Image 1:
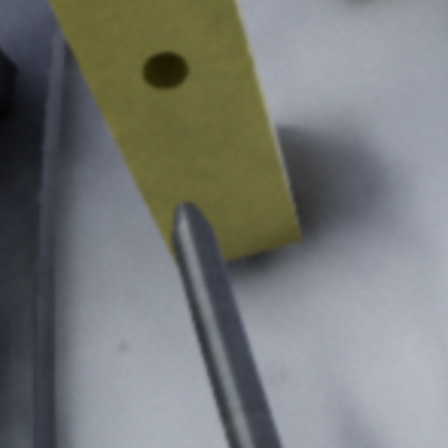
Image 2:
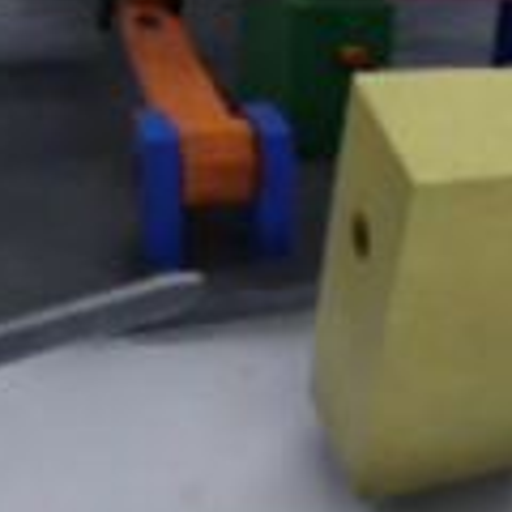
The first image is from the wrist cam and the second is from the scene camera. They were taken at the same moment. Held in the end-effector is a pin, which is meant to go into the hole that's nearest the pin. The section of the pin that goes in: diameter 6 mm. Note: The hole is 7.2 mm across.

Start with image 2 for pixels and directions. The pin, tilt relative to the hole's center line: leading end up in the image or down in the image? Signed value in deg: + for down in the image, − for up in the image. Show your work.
Leading end at (203, 281)
20 mm back along its center line: (72, 321)
If it were straight, that would be at (67, 296)
The difference has a component of 25.2 px down in the image
At about 7.48 px/mm, that's 25.2 / 7.48 = 3.4 mm
Its tail end leans asin(3.4 / 20) = 10° that way, so its leading end points up in the image
=> -10
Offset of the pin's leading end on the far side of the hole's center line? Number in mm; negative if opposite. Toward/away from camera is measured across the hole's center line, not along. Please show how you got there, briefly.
Image 2: leading end at (203, 281), hole at (360, 235)
Image 1: leading end at (184, 206), hole at (165, 71)
Let g be the gap along the axis, d the offset away from image 2's camera, and s the offset downward in image 2
s ≈ 4.0 mm
In image 2 it looks 23.5 mm out along the axis: 0.94 g + 0.33 d = 23.5
In image 1 it looks 0.8 mm across the axis (right is positive): -0.56 d + 0.83 s = 0.8
Solving: g = 23.4 mm, d = 4.5 mm
=> 4.5
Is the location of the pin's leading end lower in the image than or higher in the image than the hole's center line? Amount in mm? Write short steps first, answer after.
Leading end at (203, 281), hole at (360, 235)
Gap along the axis ≈ 23.3 mm
Pushed straight in, it lands at (354, 263)
Its miss has a component of 27.4 px down in the image
Scale that way ≈ 6.82 px/mm
Offset = 27.4 / 6.82 = 4.0 mm
=> lower, 4.0 mm
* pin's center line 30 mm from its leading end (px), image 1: (242, 403)
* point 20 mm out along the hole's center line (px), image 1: (173, 159)
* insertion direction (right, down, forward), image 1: [-0.18, -0.72, 0.67]
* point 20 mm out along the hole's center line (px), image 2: (228, 249)
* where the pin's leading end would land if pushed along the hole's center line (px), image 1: (173, 100)
